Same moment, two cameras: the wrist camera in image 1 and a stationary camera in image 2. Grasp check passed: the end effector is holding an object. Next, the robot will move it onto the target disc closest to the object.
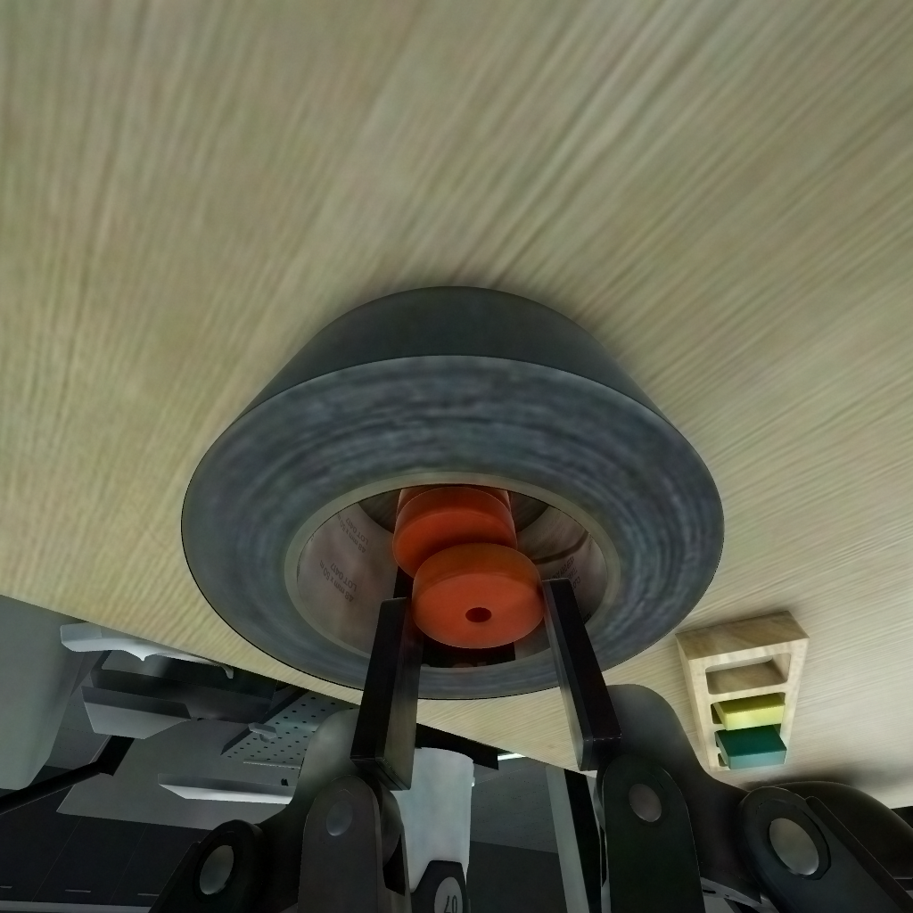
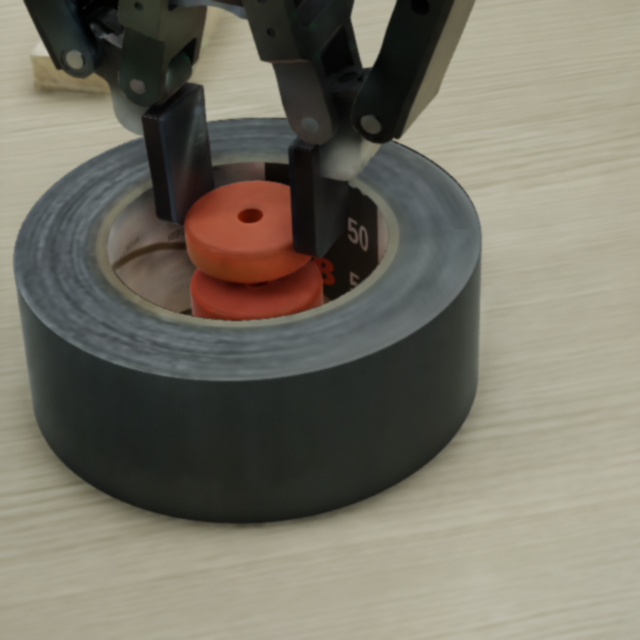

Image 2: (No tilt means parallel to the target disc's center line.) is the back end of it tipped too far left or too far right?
left
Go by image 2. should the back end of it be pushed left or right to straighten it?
right
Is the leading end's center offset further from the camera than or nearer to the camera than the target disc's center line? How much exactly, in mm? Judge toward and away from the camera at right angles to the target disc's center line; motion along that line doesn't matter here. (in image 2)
9.7 mm further
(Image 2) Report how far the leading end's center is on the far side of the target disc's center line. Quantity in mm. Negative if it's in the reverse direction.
9.7
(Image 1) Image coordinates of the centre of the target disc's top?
(454, 554)
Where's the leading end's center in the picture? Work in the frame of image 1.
(476, 583)
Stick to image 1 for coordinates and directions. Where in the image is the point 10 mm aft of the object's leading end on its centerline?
(478, 614)
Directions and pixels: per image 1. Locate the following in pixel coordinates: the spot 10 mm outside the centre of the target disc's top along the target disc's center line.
(454, 584)
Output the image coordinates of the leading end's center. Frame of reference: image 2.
(253, 245)
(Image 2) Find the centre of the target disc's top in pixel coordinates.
(256, 279)
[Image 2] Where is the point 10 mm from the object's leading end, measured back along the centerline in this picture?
(250, 216)
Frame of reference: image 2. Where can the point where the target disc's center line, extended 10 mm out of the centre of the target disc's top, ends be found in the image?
(254, 249)
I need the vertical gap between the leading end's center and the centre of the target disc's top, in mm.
4.6
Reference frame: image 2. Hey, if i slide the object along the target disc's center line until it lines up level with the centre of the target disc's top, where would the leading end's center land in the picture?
(253, 259)
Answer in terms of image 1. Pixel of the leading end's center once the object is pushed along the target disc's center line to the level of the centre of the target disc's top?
(475, 569)
